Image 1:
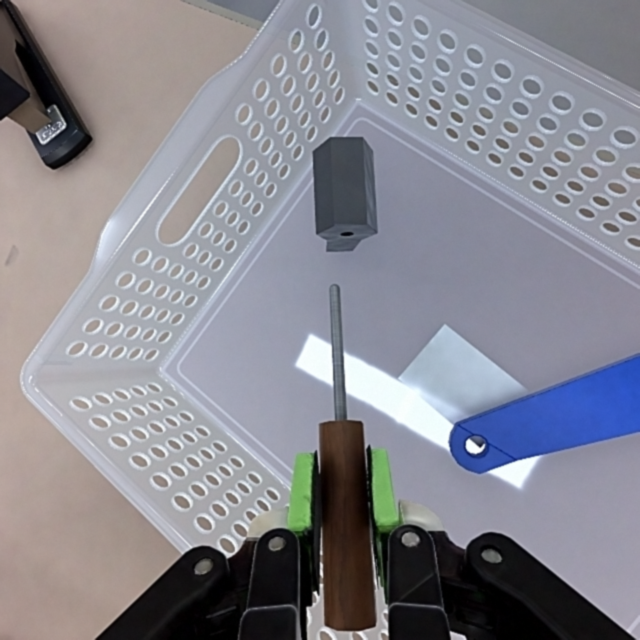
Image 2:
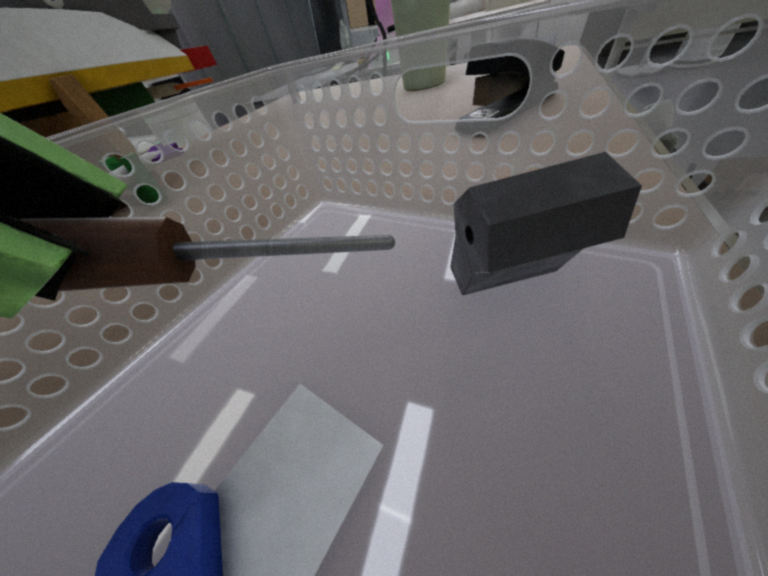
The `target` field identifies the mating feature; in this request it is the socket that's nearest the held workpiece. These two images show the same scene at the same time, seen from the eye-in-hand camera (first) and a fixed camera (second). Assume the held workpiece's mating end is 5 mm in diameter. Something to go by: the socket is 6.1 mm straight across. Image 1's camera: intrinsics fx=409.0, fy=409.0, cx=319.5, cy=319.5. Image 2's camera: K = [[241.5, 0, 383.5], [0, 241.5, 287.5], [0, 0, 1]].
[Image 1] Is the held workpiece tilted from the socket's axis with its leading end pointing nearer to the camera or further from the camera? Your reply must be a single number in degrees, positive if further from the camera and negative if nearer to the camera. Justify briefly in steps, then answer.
If it were straight, the held workpiece would be seen about 80° from end-on
It's seen about 63° from end-on
Its tail end leans 80 - 63 = 17° nearer to the camera, so its leading end points further from the camera
Answer: +17
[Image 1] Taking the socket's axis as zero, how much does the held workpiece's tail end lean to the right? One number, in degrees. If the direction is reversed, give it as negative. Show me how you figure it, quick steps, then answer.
Leading end at (334, 284)
50 mm back along its center line: (339, 393)
If it were straight, that would be at (339, 395)
The difference has a component of 1.1 px to the right
At about 2.35 px/mm, that's 1.1 / 2.35 = 0.5 mm
Its tail end leans asin(0.5 / 50) = 1° that way, so its leading end points to the left
Answer: +1
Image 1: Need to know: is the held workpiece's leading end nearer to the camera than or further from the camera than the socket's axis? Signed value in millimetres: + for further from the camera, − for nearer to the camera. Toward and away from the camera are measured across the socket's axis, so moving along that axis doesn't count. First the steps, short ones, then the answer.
Image 1: leading end at (334, 284), socket at (347, 234)
Image 2: leading end at (394, 242), socket at (469, 235)
Let g be the gap along the axis, d the offset away from image 1's camera, and s the offset to the right in image 1
s ≈ -6.9 mm
In image 1 it looks 22.0 mm out along the axis: 0.96 g + 0.29 d + 0.01 s = 22.0
In image 2 it looks -4.0 mm across the axis (down is positive): 0.67 d + 0.74 s = -4.0
Solving: g = 22.5 mm, d = 1.7 mm
Answer: +1.7
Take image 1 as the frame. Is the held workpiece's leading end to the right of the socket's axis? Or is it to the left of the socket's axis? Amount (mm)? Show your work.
Leading end at (334, 284), socket at (347, 234)
Gap along the axis ≈ 22.6 mm
Pushed straight in, it lands at (332, 236)
Its miss has a component of 15.0 px to the left
Scale that way ≈ 2.19 px/mm
Offset = 15.0 / 2.19 = 6.8 mm
Answer: left, 6.8 mm
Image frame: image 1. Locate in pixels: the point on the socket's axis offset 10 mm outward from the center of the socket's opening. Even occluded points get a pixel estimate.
(348, 255)
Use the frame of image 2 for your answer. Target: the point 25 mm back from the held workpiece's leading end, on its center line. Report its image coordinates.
(317, 245)
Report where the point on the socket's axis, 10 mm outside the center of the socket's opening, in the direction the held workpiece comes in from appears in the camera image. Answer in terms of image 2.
(438, 243)
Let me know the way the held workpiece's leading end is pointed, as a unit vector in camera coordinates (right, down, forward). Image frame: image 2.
[0.97, -0.09, 0.23]
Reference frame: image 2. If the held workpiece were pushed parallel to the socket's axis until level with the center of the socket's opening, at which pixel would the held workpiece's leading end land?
(460, 225)
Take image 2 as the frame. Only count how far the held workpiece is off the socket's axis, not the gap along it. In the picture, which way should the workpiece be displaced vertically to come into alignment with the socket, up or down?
Down
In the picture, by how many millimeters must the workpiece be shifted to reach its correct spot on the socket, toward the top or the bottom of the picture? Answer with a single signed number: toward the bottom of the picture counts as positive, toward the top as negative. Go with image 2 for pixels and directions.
+3.8 mm
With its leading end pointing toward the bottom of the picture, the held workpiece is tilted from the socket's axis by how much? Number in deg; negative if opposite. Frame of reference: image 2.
+11
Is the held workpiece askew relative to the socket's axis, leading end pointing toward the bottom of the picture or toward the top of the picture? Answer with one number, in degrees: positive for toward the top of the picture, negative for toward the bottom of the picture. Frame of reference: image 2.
-11
